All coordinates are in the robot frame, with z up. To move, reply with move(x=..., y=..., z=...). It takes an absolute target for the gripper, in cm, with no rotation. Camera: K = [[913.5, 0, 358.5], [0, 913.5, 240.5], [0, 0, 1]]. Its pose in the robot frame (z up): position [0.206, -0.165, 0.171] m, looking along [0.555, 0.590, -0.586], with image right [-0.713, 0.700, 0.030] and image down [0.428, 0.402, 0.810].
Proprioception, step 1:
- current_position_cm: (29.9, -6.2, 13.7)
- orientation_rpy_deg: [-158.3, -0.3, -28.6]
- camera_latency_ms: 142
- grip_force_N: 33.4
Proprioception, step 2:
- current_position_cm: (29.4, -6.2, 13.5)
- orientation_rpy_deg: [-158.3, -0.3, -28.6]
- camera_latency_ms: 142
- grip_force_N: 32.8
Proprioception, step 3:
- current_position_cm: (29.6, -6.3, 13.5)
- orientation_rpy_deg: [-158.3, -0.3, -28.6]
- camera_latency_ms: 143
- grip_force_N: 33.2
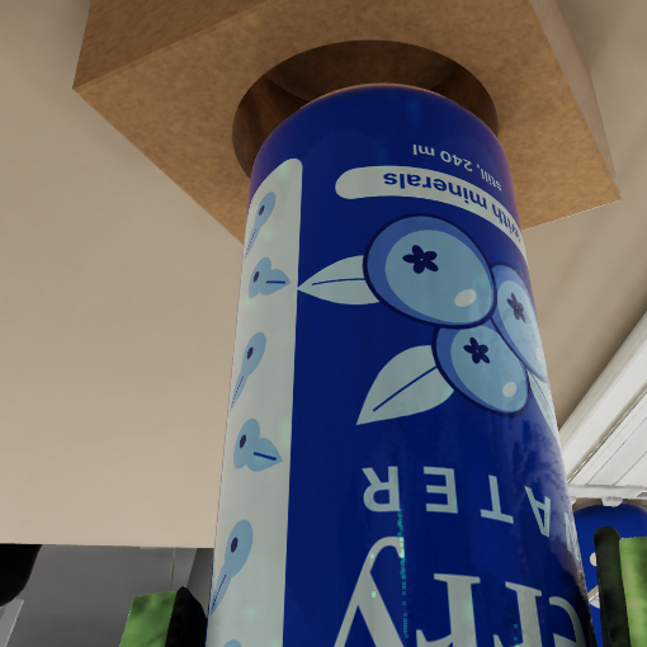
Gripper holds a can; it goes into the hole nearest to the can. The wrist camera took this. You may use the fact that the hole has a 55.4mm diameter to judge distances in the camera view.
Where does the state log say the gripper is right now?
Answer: (29.6, -6.3, 13.5)

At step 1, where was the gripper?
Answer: (29.9, -6.2, 13.7)
